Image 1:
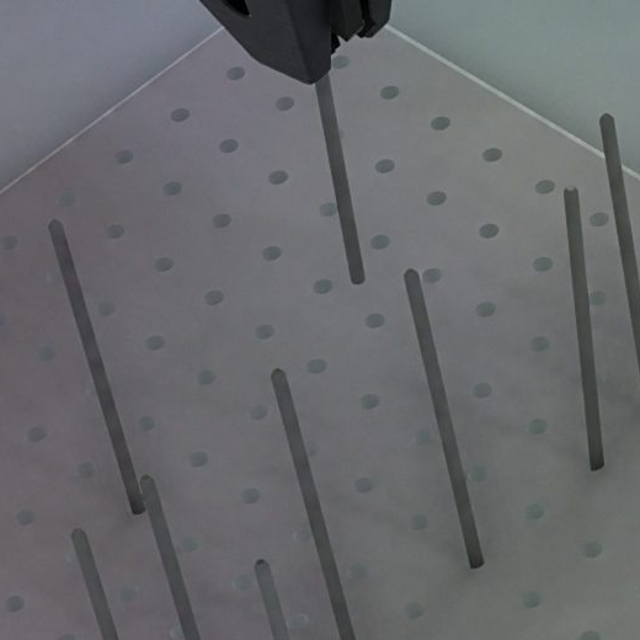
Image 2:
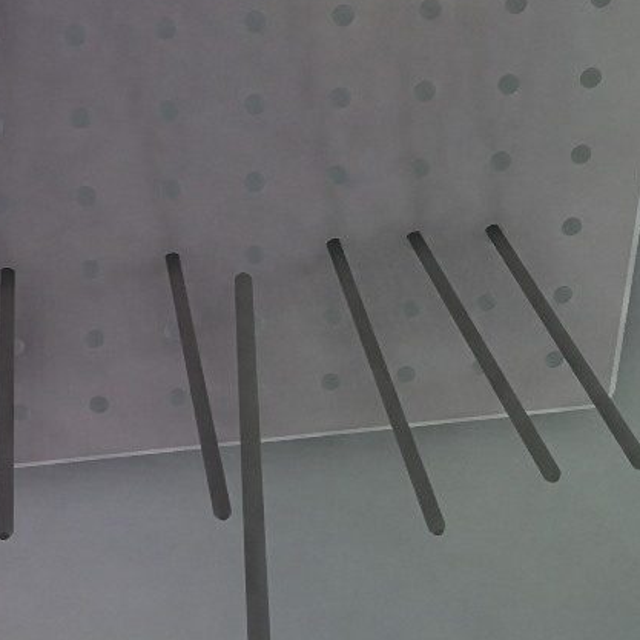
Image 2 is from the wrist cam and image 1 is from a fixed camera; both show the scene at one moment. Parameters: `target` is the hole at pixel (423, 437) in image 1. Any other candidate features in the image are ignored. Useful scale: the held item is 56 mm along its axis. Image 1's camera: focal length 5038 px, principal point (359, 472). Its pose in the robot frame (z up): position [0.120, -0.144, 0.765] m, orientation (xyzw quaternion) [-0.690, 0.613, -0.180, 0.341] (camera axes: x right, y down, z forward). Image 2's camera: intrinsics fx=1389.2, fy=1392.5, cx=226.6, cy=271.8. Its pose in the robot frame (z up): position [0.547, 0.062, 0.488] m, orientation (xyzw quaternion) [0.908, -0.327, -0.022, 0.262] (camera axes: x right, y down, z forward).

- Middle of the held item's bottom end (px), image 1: (358, 281)
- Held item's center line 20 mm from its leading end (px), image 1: (340, 184)
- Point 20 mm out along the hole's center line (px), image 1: (395, 318)
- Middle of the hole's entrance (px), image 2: (254, 104)
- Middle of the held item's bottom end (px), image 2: (243, 275)
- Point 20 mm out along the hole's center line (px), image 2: (284, 180)
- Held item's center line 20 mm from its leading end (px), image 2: (250, 438)
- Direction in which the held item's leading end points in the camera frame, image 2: [-0.02, -0.68, 0.74]
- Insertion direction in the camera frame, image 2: [-0.13, -0.49, 0.86]
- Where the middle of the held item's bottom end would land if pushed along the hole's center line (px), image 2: (202, 134)
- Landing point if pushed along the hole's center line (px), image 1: (405, 478)
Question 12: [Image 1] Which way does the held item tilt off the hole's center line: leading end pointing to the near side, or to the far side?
Far side
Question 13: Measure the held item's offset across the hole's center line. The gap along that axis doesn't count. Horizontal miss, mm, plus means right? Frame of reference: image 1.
-3.2 mm
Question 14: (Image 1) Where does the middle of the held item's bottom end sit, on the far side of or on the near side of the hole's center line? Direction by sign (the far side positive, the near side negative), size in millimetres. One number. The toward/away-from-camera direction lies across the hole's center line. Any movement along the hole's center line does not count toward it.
-6.1
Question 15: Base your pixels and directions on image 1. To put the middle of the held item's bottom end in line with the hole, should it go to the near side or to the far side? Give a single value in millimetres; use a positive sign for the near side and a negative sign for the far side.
-6.1
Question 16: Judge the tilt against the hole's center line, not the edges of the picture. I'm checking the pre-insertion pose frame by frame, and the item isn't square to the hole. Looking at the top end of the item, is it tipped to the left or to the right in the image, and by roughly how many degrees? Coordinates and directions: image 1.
To the right, about 2°
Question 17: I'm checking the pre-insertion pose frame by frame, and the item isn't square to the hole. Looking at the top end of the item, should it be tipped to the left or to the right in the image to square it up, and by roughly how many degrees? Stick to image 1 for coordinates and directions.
To the left, about 2°
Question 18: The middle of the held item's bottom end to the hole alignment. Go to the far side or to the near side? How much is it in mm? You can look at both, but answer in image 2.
1.5 mm to the near side
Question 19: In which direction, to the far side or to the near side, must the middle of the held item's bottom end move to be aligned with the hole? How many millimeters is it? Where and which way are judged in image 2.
1.5 mm to the near side
